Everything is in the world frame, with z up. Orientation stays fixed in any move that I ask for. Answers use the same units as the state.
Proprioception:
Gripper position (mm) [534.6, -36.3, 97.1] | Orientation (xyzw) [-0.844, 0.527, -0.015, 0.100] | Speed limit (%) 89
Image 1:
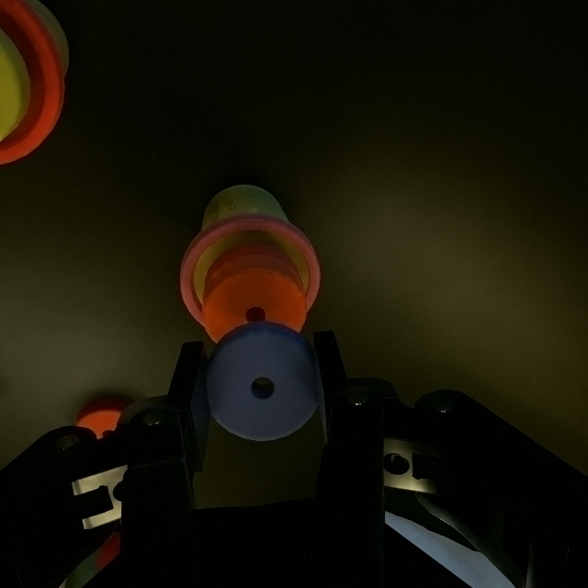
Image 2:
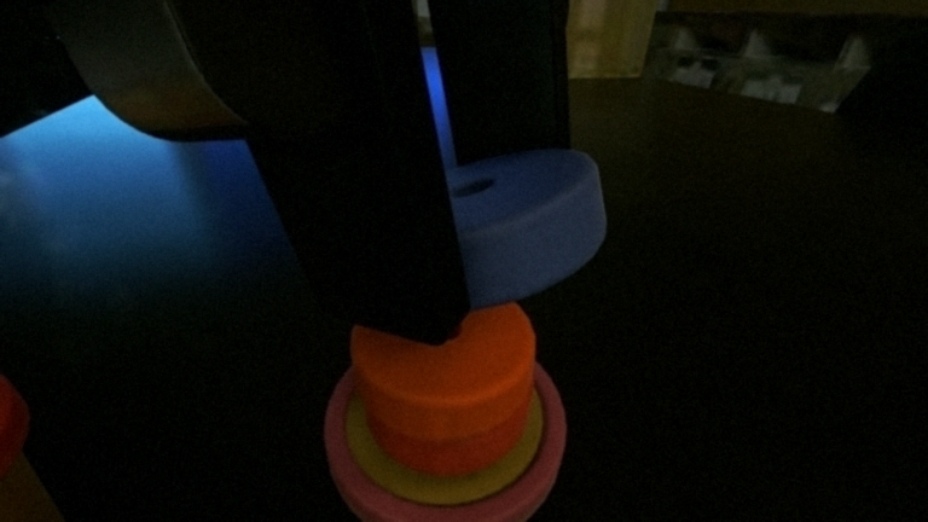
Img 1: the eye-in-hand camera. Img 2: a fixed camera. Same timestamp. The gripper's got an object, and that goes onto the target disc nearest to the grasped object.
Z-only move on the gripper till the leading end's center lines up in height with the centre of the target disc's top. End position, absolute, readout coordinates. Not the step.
[534.6, -36.3, 76.1]
